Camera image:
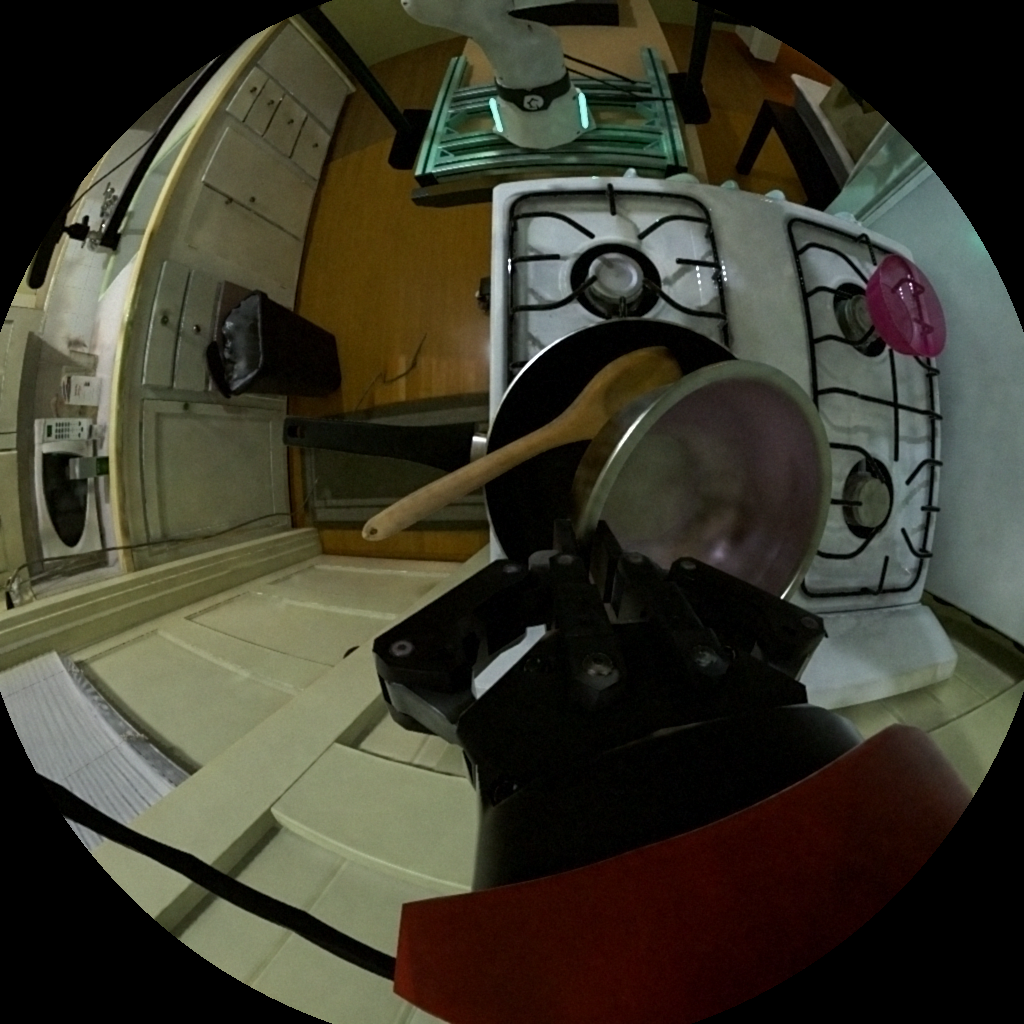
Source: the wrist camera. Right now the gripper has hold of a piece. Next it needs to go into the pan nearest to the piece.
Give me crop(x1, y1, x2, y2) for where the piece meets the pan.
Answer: crop(290, 170, 830, 710)
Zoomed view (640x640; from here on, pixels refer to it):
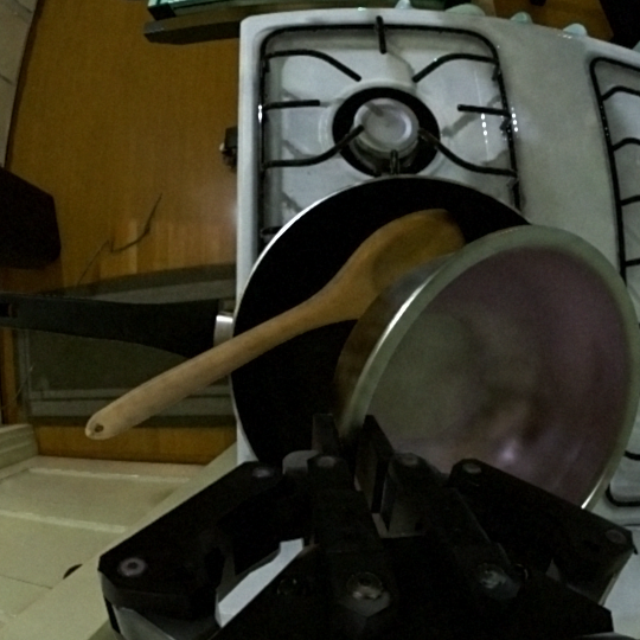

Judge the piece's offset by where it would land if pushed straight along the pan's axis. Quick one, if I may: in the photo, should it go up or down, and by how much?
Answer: Up, 4.0 mm

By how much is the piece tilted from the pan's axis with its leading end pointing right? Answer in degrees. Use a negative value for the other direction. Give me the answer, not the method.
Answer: -22

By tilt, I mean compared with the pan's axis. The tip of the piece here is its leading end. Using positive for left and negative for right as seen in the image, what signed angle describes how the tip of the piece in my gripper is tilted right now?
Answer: 22°

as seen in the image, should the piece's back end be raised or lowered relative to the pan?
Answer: it should be raised.

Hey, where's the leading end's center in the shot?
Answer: [427, 378]

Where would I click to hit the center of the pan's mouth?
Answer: [422, 367]

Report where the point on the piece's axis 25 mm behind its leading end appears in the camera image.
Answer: [450, 391]

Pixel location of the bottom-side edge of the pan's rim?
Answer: [408, 546]

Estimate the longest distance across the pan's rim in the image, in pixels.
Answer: 367

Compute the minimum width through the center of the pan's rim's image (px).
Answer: 357

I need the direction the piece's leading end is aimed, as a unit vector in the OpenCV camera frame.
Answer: [-0.18, -0.35, 0.92]

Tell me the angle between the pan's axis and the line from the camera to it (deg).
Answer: 10

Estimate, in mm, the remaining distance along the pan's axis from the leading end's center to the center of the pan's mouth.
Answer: Unclear from nearly end-on: probably 26 to 57 mm. A look from the side would help.

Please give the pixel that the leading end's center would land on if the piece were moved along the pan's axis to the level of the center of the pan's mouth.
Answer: [419, 373]

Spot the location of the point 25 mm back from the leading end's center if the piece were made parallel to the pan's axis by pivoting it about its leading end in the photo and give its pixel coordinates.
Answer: [434, 382]
